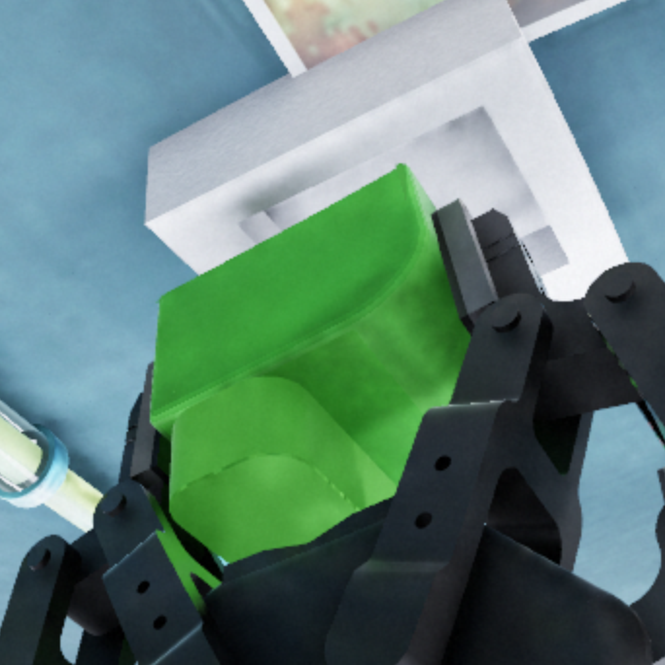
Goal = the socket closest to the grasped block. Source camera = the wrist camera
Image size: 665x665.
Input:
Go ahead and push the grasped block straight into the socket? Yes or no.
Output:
No. Swing the grasped block's rear end 11° further from the camera, pivoting on its leading end. Move the grasped block 19.1 mm to the right and 9.0 mm further from the camera. Then slide it straight in.
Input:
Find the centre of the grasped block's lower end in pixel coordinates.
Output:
(349, 324)
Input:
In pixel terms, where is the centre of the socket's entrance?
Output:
(415, 245)
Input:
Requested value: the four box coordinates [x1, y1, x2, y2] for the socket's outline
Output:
[236, 104, 570, 352]
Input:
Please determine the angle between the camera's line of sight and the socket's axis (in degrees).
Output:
49
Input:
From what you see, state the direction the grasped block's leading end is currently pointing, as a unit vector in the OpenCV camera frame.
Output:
[-0.06, -0.53, 0.84]
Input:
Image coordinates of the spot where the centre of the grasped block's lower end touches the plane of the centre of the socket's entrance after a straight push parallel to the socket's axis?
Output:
(336, 236)
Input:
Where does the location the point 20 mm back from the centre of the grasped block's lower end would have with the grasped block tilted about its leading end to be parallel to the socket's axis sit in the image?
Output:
(360, 397)
